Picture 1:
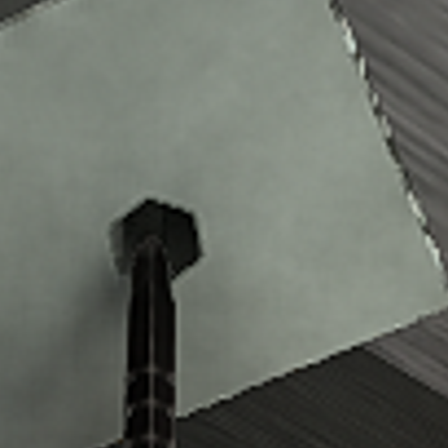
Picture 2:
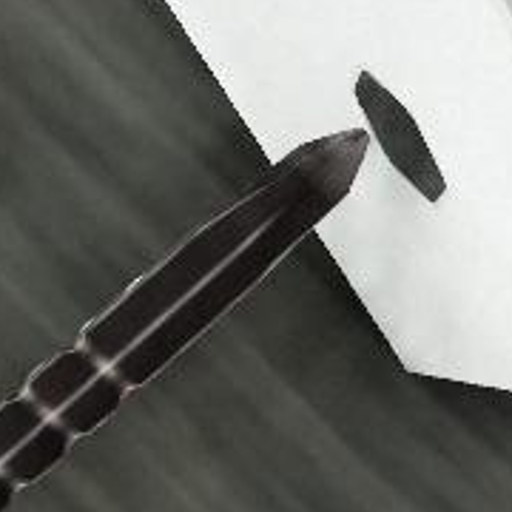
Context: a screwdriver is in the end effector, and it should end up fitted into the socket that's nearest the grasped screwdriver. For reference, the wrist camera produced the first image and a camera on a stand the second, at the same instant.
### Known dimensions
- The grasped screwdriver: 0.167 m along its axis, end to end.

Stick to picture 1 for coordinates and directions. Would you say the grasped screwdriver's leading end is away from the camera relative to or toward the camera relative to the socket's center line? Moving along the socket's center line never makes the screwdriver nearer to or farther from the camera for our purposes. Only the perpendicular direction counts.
Toward

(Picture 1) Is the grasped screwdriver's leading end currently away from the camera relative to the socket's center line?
No

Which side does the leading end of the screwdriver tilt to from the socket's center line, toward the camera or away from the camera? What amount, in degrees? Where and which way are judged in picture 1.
Toward, 12.8°

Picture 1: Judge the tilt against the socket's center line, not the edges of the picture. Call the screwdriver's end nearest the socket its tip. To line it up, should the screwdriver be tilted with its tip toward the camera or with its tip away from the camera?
Tilt it 12.8° with its tip away from the camera.

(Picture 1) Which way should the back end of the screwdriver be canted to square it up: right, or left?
It should be canted right.

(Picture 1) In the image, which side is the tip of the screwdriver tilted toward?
Right

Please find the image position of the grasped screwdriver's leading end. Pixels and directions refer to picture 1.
(152, 238)

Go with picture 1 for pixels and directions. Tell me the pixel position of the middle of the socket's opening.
(156, 242)

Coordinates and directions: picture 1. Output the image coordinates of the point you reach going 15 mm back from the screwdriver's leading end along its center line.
(151, 321)

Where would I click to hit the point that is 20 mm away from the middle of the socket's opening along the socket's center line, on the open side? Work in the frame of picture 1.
(159, 322)

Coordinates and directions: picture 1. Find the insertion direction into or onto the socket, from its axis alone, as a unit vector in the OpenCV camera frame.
[-0.03, -0.53, 0.85]

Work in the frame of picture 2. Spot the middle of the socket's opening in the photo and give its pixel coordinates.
(399, 138)

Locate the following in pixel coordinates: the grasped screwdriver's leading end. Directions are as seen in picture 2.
(365, 131)

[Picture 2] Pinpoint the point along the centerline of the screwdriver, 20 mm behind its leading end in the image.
(163, 311)

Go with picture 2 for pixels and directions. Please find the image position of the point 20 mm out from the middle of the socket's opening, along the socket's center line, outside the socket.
(170, 275)

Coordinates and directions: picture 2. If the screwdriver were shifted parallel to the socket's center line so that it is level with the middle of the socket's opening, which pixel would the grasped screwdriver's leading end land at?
(388, 118)

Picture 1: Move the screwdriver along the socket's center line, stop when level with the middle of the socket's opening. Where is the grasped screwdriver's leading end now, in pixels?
(152, 230)

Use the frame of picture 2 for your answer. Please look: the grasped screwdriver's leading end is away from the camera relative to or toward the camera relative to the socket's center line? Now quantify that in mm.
0 mm
